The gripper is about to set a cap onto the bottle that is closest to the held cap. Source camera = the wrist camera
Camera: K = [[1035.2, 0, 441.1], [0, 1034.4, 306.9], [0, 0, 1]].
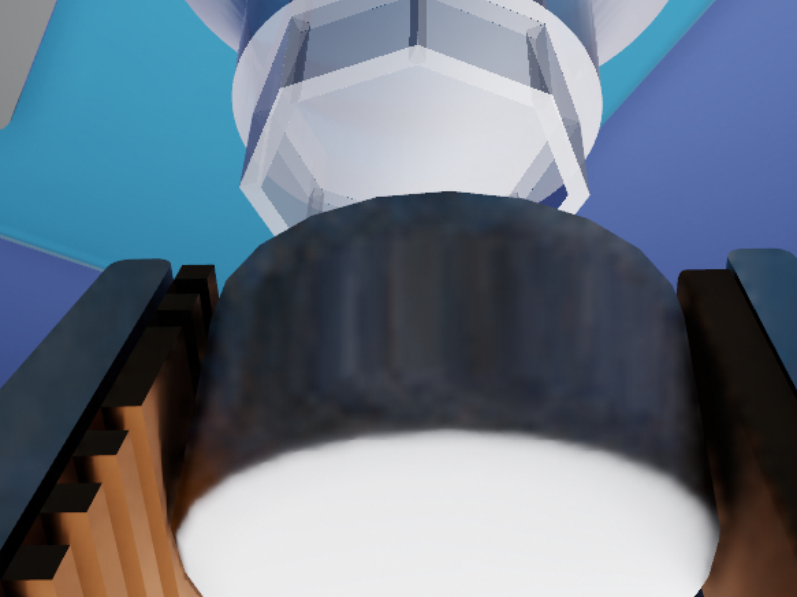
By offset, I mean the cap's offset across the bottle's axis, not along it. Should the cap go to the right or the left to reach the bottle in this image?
The left
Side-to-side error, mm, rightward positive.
2.3 mm
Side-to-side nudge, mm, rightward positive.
-2.3 mm
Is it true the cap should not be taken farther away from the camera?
Yes
